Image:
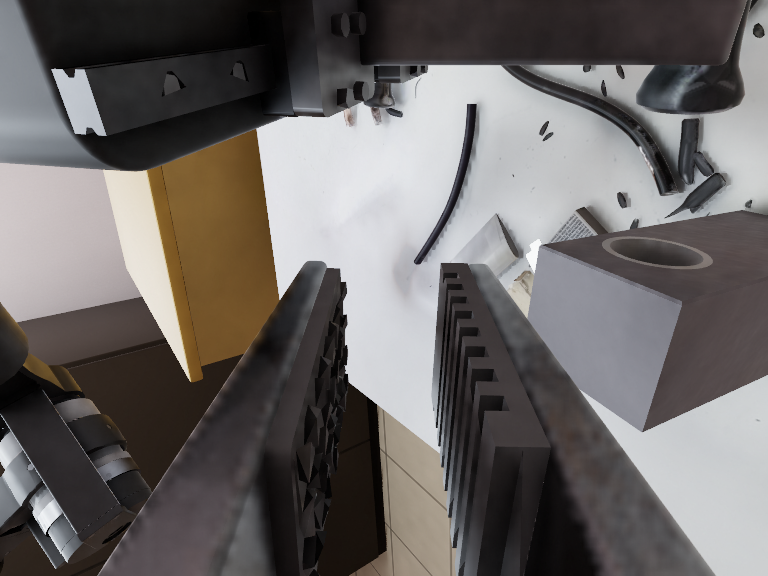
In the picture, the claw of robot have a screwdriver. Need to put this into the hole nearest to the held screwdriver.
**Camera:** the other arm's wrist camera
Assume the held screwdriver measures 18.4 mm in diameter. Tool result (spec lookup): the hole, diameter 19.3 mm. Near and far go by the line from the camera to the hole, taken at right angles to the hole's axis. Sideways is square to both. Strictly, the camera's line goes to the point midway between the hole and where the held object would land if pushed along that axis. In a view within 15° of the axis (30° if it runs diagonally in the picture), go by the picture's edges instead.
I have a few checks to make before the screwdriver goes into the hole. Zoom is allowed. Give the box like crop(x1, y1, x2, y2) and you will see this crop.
crop(470, 10, 750, 290)
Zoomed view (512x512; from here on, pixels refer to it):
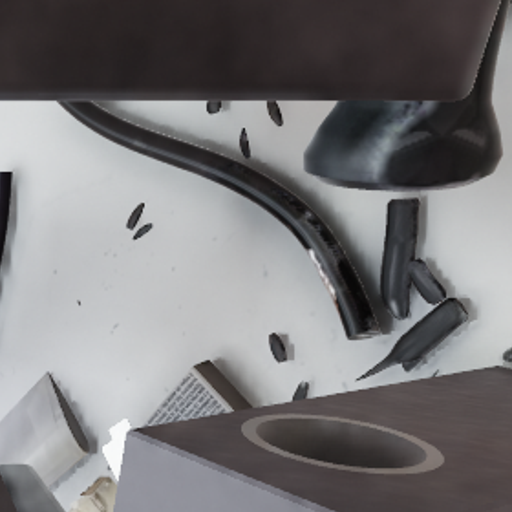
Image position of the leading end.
x=391, y=180
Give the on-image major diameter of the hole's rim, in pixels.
173 px
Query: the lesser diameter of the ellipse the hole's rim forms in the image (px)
43 px
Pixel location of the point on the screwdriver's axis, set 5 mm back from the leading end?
x=403, y=131
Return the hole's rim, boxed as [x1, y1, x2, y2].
[255, 417, 427, 468]
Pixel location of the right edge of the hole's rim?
x=427, y=456
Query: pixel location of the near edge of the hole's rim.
x=332, y=463
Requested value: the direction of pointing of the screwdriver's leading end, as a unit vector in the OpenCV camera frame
[0.08, 0.86, 0.50]
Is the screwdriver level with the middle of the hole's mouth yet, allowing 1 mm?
No
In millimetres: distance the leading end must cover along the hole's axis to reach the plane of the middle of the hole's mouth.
31.2 mm
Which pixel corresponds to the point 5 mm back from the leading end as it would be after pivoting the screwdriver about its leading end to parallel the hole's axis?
x=404, y=131
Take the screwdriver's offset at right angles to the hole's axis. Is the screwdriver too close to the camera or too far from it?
Too close
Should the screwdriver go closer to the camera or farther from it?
Farther
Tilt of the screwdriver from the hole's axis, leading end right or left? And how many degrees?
Right, 1.3°
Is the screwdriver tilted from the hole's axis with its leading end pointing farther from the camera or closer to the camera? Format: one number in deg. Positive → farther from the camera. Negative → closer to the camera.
8.3
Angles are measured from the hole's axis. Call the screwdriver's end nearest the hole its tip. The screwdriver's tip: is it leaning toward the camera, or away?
away
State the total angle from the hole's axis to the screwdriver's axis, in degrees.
8.4°
